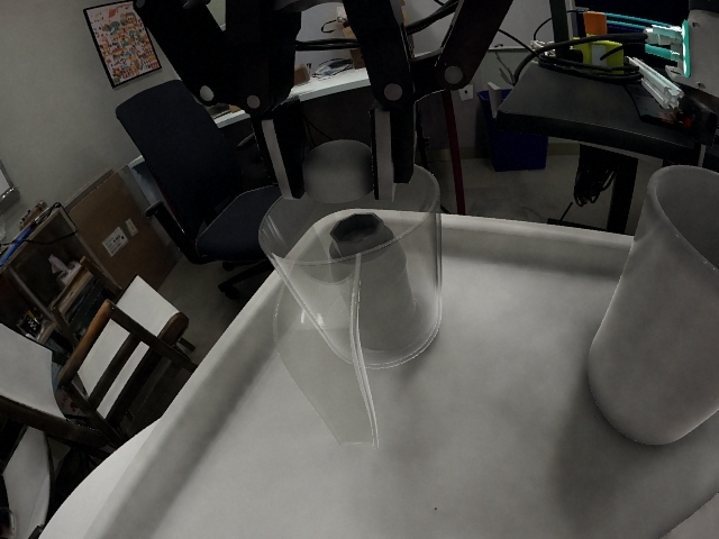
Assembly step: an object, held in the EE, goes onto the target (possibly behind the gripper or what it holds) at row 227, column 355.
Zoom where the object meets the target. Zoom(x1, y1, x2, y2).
zoom(260, 120, 400, 260)
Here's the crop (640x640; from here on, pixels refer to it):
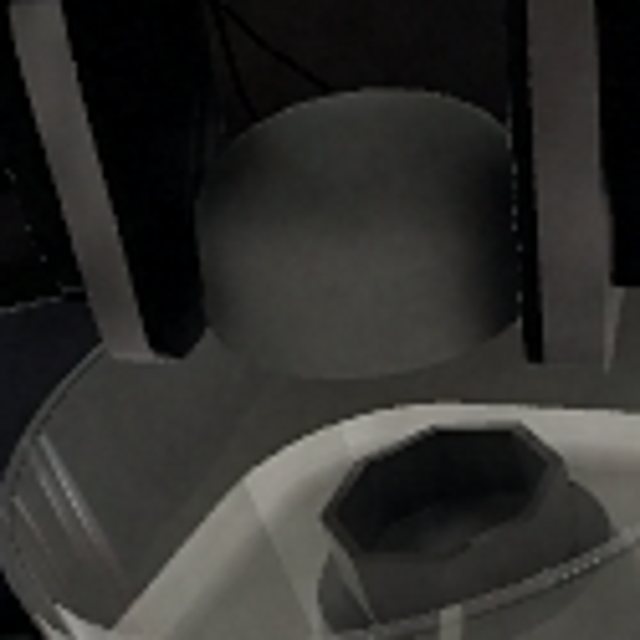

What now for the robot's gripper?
Swing the object's tail end 7° left and 11° farther from the camera, pivoting on its lower end. Move the object 0.19 cm farther from the camera. Then push it straight on.

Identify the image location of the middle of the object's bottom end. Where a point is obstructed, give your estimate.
(373, 270)

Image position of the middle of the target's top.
(439, 488)

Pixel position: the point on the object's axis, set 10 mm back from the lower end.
(358, 175)

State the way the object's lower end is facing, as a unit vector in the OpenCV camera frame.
[0.10, 0.64, 0.77]

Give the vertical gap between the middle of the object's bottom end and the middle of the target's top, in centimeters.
2.54

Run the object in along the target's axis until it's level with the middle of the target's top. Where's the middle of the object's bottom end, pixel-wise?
(446, 497)

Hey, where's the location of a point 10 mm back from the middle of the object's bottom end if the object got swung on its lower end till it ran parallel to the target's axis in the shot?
(341, 170)
